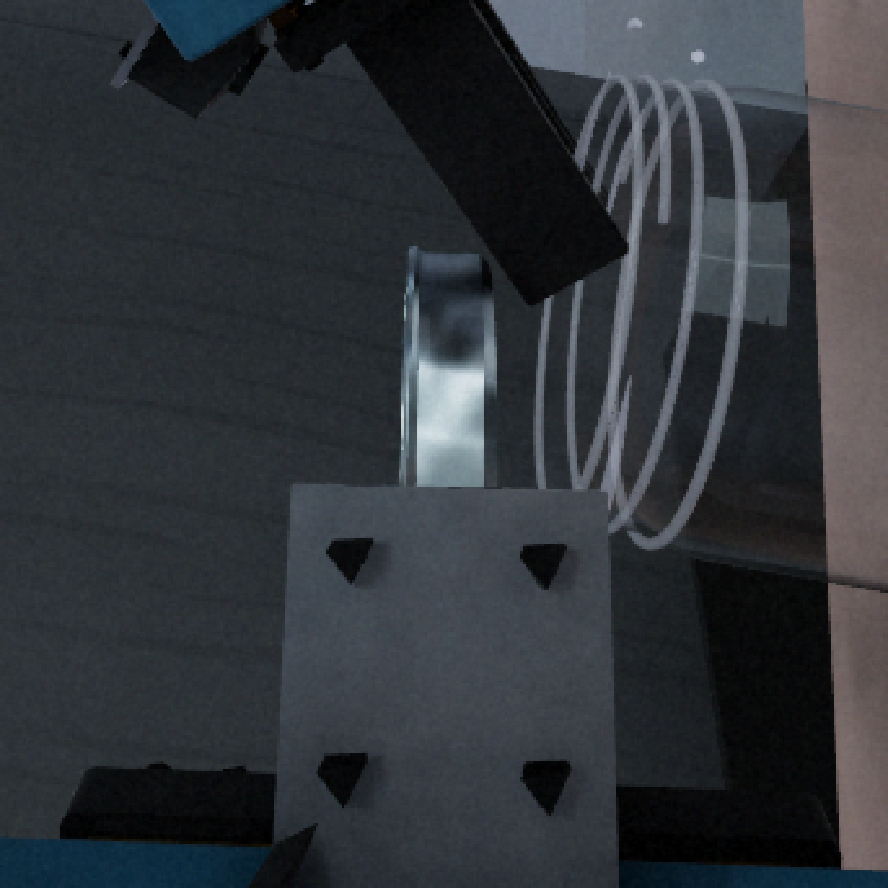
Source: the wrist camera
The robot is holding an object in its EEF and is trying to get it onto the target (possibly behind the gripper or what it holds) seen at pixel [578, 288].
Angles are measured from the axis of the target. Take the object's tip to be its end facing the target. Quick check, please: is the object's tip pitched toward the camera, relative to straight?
Yes
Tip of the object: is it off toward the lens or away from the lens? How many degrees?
Toward the lens, 4°
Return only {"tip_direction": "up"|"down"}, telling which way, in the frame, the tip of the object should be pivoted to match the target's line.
{"tip_direction": "down"}
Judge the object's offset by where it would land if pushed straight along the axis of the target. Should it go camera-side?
Yes.
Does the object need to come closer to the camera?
Yes.
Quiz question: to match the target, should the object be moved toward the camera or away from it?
Toward it
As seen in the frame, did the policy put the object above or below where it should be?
Below
